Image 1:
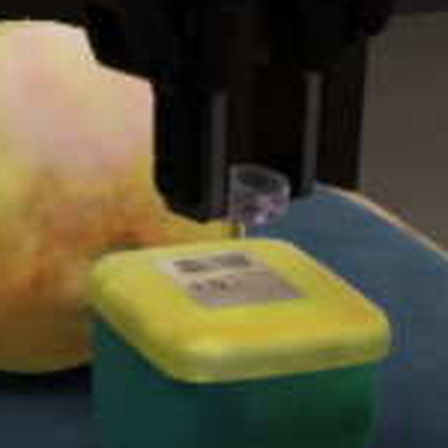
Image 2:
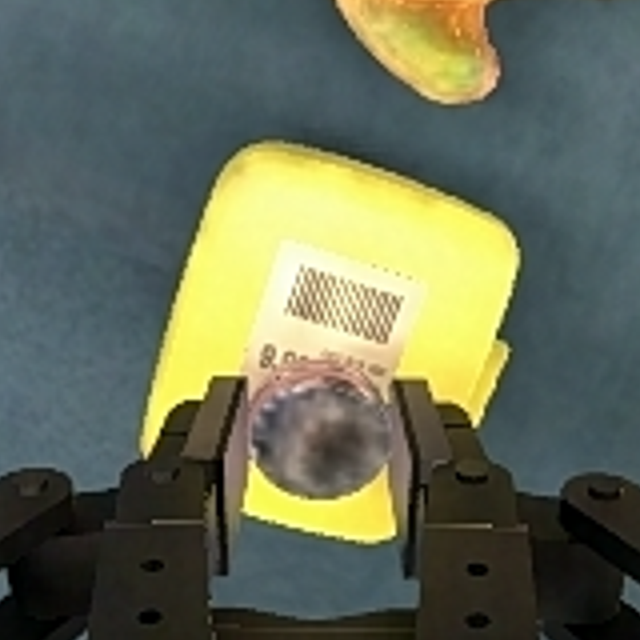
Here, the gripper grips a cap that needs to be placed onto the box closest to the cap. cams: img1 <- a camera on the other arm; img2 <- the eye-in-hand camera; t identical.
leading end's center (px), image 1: (238, 206)
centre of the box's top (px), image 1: (235, 280)
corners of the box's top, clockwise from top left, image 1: (101, 253), (275, 233), (376, 309), (190, 332)
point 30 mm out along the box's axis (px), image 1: (240, 182)
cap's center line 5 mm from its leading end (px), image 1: (240, 190)
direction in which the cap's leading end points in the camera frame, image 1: [-0.02, 0.82, 0.58]
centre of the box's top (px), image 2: (323, 371)
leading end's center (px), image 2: (318, 422)
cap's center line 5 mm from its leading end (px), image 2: (317, 434)
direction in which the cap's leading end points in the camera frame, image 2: [0.03, -0.30, 0.95]
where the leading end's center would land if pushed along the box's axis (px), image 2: (317, 376)
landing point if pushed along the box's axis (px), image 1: (234, 282)
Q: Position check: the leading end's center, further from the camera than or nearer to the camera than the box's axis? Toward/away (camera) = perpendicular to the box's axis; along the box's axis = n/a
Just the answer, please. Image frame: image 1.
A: nearer
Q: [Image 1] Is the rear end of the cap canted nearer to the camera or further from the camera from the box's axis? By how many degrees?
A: 4 degrees nearer
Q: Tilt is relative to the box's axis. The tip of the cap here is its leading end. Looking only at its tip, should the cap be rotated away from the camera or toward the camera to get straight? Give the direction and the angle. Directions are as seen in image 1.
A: Toward the camera, 4°
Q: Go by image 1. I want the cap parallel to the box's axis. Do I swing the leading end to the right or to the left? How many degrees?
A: 2 degrees right
